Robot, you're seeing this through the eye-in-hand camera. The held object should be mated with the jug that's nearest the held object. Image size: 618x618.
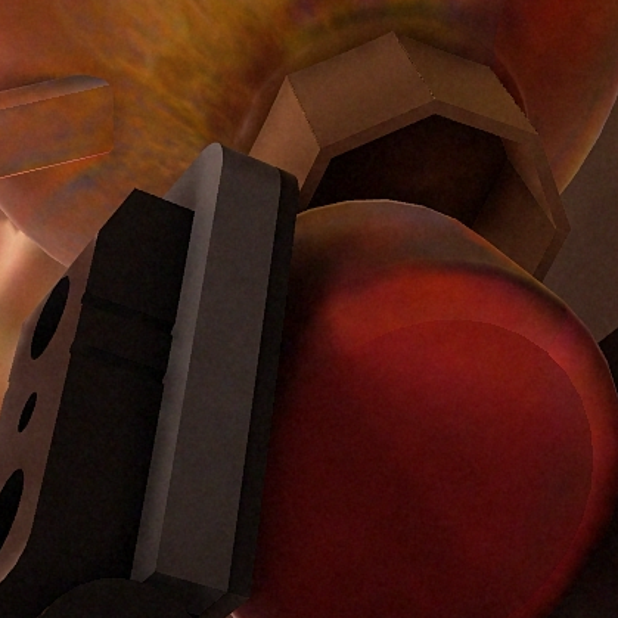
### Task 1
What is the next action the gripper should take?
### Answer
Swing the held object's rear end 9 degrees to the left and 10 degrees further from the camera, pivoting on its leading end. Move the held object 12 mm to the right and 2 mm nearer to the camera. Then slide it straight on.
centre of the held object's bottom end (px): (351, 387)
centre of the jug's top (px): (425, 241)
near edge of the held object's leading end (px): (267, 223)
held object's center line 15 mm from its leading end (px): (405, 454)
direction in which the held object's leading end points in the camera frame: [-0.40, -0.19, 0.90]
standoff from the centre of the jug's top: 13 mm
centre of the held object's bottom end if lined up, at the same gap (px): (462, 311)
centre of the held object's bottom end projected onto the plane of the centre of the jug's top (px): (322, 312)
